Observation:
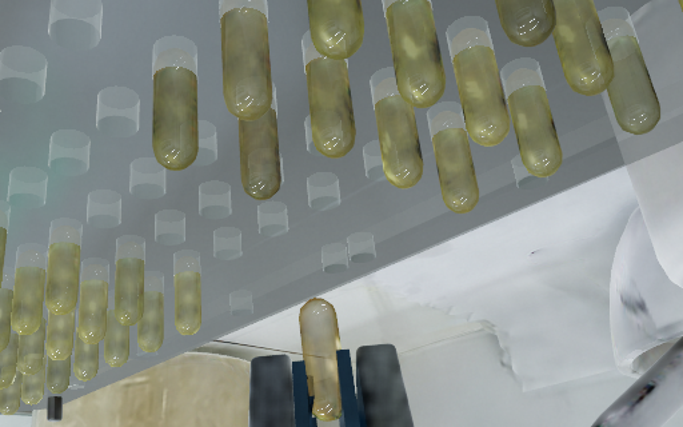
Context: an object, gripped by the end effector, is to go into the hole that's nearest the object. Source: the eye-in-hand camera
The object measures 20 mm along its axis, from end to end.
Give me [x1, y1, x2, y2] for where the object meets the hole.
[70, 27, 470, 427]
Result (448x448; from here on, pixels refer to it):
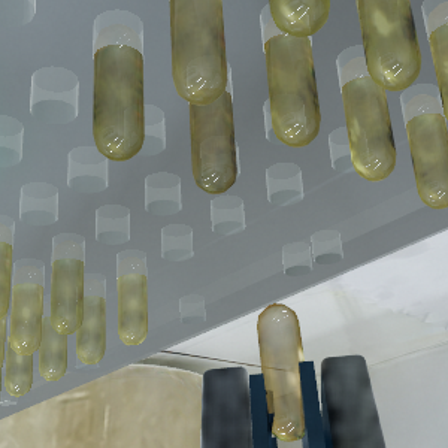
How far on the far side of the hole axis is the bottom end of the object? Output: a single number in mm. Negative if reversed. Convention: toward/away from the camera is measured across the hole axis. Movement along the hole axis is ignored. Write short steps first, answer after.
Leading end at [275, 305], hole at [286, 134]
Gap along the axis ≈ 26.3 mm
Pushed straight in, it lands at [260, 146]
Its miss has a component of 9.4 px further from the camera
Scale that way ≈ 3.27 px/mm
Offset = 9.4 / 3.27 = 2.9 mm
Answer: +2.9
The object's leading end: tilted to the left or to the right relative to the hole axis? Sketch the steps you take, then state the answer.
Leading end at [275, 305]
10 mm back along its center line: [283, 372]
If it were straight, that would be at [281, 374]
The difference has a component of 2.3 px to the right
At about 7.28 px/mm, that's 2.3 / 7.28 = 0.3 mm
Its rear end leans asin(0.3 / 10) = 2° that way, so its leading end points to the left
Answer: Left
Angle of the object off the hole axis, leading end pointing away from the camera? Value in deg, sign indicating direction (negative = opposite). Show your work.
If it were straight, the object would be seen about 71° from end-on
It's seen about 66° from end-on
Its rear end leans 71 - 66 = 5° nearer to the camera, so its leading end points further from the camera
Answer: +5
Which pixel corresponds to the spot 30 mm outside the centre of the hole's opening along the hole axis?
[306, 320]
